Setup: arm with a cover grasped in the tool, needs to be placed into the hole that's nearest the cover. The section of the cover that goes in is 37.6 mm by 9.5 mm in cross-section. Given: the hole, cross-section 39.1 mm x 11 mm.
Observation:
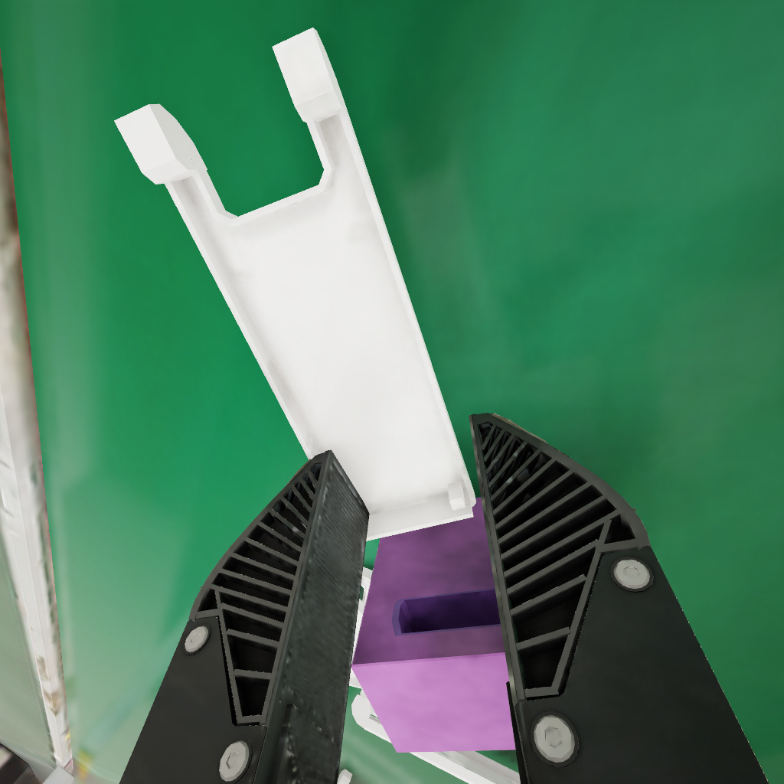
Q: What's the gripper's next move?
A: Tilt the cover's rear end 3° to the far side, pivoting on its leading end. Roll it 5° clockwise, as seen from its rear end. Move the cover 0.0052 m right and 0.0110 m to the near side. Then push it straight in.

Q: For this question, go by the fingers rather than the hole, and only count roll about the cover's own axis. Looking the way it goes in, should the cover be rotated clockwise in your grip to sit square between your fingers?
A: Yes

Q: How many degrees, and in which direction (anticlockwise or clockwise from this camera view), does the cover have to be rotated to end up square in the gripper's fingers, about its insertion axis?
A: 3°, clockwise
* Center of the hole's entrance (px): [464, 609]
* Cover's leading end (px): [410, 518]
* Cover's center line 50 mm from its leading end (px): [343, 362]
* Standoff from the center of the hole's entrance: 0.0268 m
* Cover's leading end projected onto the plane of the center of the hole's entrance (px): [437, 587]
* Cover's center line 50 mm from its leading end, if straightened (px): [348, 356]
